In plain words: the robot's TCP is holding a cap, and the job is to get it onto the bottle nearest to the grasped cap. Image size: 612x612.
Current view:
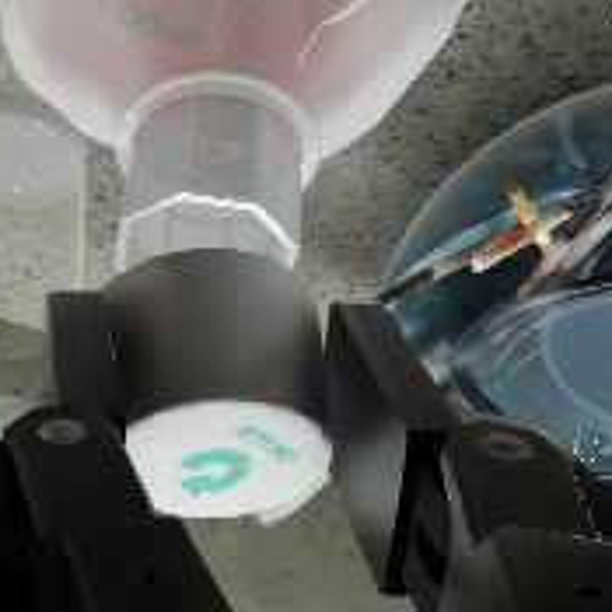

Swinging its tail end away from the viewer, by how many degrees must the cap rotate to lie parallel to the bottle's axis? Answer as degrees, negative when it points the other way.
1
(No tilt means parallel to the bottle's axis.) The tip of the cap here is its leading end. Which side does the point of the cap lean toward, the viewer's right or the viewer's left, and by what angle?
The viewer's left, 9°
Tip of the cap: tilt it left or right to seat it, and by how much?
Right by 9°
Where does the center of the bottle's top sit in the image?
(203, 256)
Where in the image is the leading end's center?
(200, 321)
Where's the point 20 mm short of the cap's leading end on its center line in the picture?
(212, 442)
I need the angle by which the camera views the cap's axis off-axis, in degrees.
53°
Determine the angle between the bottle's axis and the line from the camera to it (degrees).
50°
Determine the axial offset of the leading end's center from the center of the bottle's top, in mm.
12 mm
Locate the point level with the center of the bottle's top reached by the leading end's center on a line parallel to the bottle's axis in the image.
(205, 257)
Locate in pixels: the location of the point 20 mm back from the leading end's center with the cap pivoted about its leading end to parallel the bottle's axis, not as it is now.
(188, 442)
